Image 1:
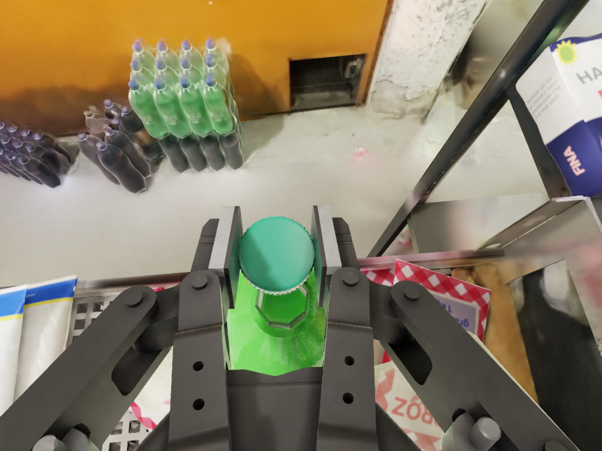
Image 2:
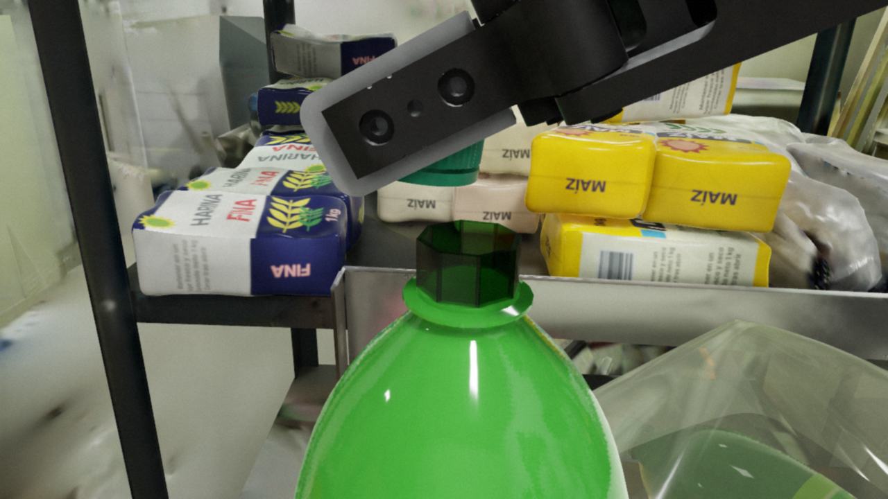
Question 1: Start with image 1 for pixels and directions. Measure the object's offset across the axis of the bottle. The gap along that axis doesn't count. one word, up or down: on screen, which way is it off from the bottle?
up

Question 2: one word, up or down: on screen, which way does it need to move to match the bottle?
down

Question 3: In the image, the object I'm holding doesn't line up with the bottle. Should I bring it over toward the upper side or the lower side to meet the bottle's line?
lower

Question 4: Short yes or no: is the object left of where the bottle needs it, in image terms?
Yes

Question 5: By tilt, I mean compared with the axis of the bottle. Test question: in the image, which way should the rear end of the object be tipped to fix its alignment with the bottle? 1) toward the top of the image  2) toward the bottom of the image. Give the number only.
1

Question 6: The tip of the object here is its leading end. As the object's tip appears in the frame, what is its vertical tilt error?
Tip tilted up

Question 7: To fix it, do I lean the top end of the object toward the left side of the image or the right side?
Left side

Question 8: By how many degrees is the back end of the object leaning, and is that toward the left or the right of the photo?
2.4°, toward the right.

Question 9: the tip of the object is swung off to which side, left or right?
left
